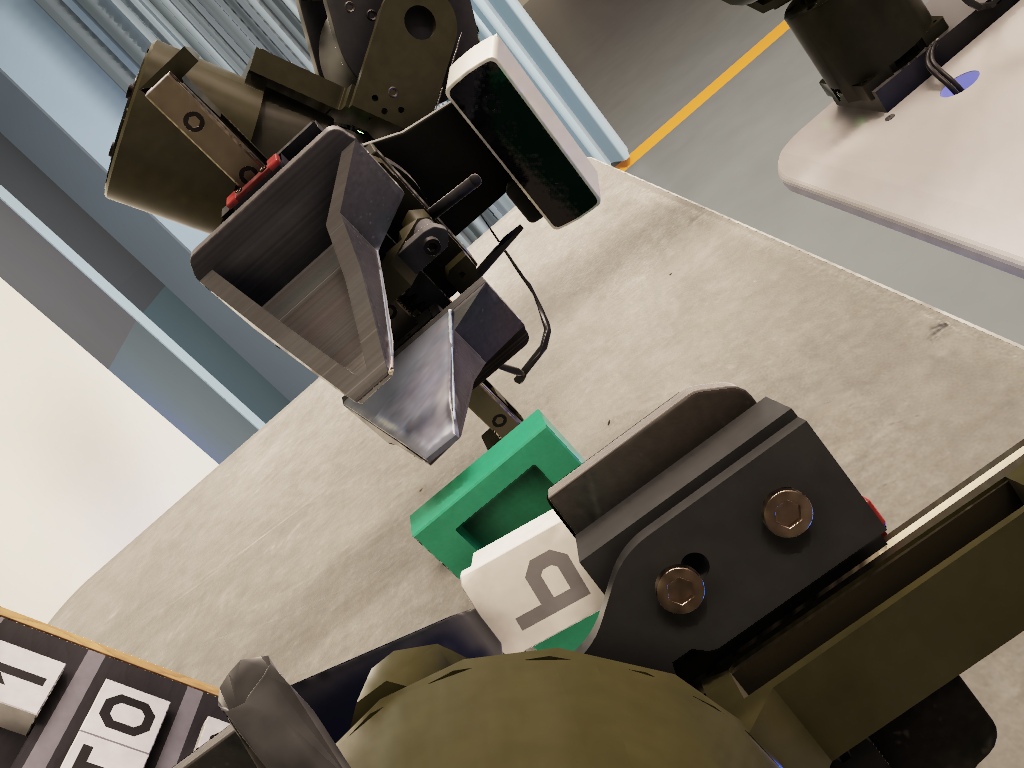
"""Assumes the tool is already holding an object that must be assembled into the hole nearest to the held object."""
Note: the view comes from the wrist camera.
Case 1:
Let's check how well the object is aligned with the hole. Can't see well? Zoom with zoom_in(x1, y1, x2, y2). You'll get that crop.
zoom_in(320, 360, 670, 710)
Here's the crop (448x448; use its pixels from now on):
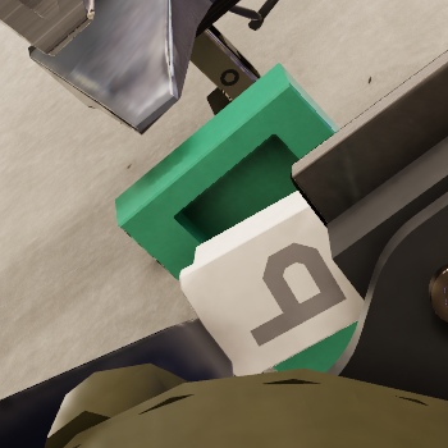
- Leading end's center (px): [281, 267]
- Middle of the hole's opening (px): [263, 215]
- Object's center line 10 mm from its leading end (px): [283, 288]
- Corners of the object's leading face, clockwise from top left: [195, 247], [307, 184], [368, 287], [256, 348]
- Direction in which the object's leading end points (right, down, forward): [0.01, -0.15, 0.99]
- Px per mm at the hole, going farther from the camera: 4.3
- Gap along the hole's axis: 24.3 mm
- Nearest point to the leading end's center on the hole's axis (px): [287, 283]
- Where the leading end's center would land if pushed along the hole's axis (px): [258, 200]
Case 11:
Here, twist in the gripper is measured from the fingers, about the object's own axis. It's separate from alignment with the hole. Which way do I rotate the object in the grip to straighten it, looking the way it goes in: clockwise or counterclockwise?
counterclockwise
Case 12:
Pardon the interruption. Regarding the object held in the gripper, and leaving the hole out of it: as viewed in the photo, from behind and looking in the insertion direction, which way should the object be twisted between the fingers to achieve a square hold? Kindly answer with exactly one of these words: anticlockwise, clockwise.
anticlockwise
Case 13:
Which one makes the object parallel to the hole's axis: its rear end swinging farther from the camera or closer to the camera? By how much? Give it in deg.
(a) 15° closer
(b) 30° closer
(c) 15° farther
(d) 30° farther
c
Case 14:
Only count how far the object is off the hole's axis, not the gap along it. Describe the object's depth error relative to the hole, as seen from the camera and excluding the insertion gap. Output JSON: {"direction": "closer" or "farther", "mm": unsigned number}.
{"direction": "closer", "mm": 3.6}
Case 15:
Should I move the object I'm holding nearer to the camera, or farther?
I should move it farther.
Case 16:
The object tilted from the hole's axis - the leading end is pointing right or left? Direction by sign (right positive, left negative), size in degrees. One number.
5
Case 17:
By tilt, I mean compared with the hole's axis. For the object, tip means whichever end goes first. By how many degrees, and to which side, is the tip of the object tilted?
5° to the right
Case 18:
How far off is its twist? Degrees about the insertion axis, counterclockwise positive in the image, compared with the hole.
-10
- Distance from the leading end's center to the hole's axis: 3.6 mm
